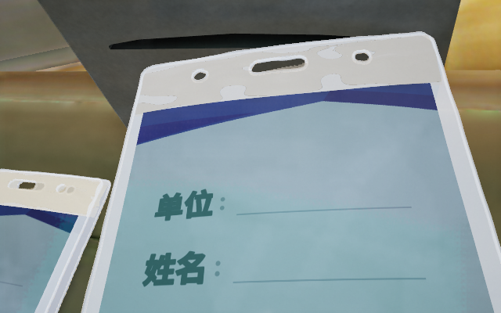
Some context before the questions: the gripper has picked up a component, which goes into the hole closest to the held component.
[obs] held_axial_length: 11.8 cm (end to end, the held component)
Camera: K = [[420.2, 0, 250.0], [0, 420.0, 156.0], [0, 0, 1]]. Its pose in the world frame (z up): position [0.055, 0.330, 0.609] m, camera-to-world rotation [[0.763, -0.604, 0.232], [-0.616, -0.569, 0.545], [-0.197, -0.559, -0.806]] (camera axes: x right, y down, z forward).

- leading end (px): [278, 48]
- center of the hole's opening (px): [226, 41]
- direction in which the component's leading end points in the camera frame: [0.03, -0.83, 0.56]
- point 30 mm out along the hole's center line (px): [198, 126]
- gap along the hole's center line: 5.7 mm
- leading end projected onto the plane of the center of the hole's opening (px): [281, 33]
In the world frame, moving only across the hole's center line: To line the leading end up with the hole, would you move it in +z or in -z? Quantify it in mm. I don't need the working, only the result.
2.0 mm -z
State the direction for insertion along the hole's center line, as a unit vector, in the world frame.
[0.77, 0.64, 0.00]
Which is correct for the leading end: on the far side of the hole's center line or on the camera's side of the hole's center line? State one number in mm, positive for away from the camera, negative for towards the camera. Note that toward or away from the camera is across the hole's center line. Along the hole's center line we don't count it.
-8.2
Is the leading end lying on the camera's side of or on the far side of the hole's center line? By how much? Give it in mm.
8.2 mm to the camera's side
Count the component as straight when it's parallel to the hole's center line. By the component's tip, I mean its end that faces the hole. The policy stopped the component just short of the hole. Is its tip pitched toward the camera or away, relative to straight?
Its tip is pitched away from the camera.
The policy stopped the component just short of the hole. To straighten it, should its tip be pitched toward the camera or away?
Its tip should be pitched toward the camera.
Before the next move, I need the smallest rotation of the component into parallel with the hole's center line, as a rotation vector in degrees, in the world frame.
[0, 0, -9]
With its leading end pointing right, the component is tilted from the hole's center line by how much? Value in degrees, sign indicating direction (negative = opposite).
-9
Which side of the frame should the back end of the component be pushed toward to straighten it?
Left
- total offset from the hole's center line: 16.1 mm
